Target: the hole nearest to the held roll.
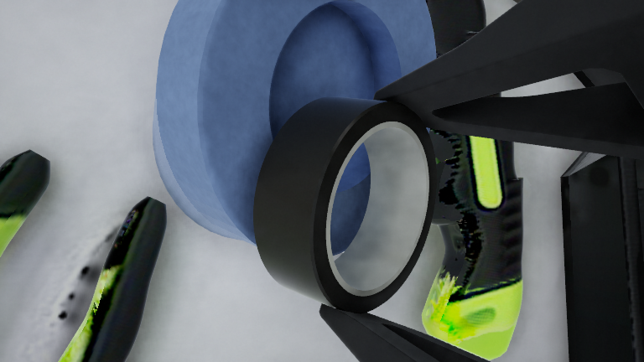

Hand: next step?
Swing the held roll's rear end 2° down in the image and 4° closer to the camera, pivoting on its leading end. Move the held roll 25 mm up in the image and 6 mm farther from the camera. Then guide it straight in.
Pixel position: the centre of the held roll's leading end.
(325, 195)
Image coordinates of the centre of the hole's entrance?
(343, 100)
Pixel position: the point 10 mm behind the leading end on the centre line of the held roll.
(356, 203)
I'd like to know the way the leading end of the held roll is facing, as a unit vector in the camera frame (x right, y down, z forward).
[-0.75, -0.17, 0.63]
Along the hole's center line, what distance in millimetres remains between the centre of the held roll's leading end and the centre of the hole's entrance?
7 mm
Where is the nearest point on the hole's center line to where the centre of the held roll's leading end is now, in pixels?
(361, 103)
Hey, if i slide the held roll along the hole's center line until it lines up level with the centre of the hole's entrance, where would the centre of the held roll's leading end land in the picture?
(308, 190)
